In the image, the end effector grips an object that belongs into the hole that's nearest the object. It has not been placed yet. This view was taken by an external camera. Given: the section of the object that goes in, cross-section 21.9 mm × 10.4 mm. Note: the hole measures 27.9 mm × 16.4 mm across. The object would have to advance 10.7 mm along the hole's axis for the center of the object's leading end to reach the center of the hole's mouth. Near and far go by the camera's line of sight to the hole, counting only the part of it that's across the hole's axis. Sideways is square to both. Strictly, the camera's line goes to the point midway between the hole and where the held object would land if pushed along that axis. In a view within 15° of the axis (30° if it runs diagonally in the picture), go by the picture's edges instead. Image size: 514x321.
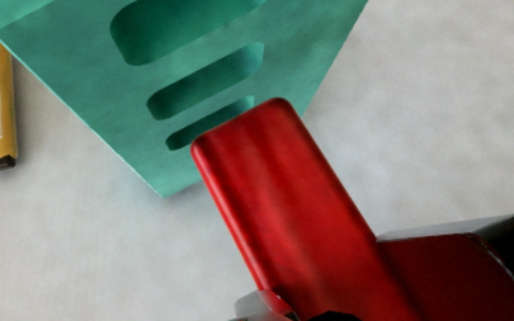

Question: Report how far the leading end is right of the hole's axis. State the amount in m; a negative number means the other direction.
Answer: 0.0007
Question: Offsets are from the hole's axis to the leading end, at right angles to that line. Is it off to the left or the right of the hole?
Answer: right
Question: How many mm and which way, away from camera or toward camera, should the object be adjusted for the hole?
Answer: 2.5 mm away from the camera.
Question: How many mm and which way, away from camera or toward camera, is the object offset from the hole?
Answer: 2.5 mm toward the camera.
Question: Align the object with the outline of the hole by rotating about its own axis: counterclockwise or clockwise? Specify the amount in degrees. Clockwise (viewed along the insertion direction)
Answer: Clockwise, 2 degrees
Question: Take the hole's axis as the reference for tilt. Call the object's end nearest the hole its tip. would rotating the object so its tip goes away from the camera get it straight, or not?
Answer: yes
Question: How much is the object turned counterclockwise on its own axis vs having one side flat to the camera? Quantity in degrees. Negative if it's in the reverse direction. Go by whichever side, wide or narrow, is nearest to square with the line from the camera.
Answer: -8
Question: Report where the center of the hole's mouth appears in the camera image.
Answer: x=206, y=83
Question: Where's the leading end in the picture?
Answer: x=233, y=119
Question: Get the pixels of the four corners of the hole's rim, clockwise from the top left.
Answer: x=143, y=98, x=267, y=34, x=259, y=71, x=156, y=124
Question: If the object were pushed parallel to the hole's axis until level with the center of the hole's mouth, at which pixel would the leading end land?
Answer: x=207, y=78
